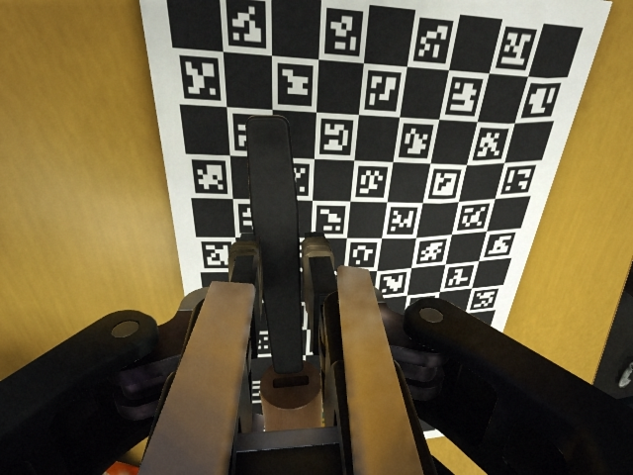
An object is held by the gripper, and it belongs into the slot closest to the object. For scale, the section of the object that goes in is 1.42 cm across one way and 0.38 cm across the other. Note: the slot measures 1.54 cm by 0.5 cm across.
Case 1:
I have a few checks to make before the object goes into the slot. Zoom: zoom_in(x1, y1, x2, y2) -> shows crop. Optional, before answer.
zoom_in(230, 270, 370, 410)
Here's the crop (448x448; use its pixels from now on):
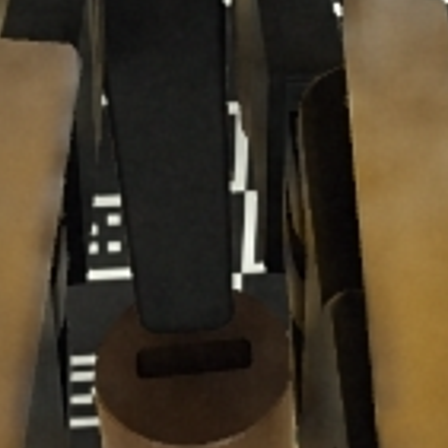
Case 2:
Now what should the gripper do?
Move the object 3 mm nearer to the camera. Then slide it straight in.
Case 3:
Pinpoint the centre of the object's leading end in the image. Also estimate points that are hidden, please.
(188, 325)
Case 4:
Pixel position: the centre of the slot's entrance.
(194, 358)
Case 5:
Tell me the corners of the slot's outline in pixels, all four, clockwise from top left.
(135, 348), (250, 337), (253, 368), (135, 380)
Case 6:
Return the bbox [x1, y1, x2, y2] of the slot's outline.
[135, 337, 253, 380]
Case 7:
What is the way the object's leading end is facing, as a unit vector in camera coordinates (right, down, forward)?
[0.02, 0.89, 0.46]
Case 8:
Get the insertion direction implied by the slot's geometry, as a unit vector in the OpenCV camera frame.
[0.01, 0.89, 0.46]
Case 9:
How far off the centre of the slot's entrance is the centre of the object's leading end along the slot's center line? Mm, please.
3 mm
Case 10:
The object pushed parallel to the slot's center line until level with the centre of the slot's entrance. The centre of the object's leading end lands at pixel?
(189, 341)
